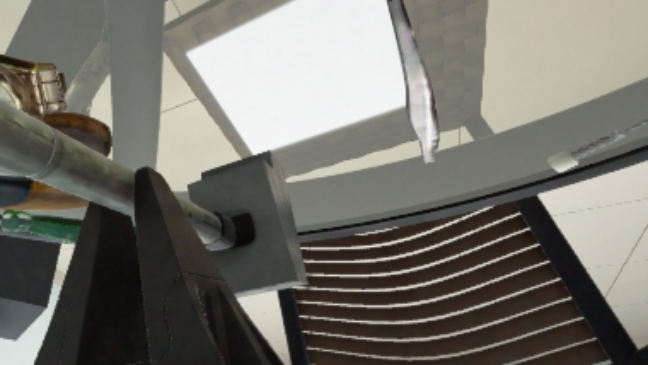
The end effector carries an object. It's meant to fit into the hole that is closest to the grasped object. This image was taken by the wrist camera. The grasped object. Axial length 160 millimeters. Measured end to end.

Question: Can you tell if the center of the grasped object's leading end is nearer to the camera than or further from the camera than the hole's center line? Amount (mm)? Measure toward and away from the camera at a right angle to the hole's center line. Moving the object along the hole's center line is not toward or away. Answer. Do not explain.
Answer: 4.1 mm further
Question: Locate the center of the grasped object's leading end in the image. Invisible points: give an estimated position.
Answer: (220, 234)
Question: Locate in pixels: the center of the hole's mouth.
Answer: (234, 228)
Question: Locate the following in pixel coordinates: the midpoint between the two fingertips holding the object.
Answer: (127, 180)
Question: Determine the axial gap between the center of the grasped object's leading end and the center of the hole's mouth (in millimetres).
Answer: 2.4
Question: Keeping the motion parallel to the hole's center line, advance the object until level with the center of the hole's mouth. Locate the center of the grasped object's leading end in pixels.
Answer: (222, 235)
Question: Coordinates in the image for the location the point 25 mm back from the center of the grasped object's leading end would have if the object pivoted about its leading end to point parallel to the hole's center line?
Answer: (196, 224)
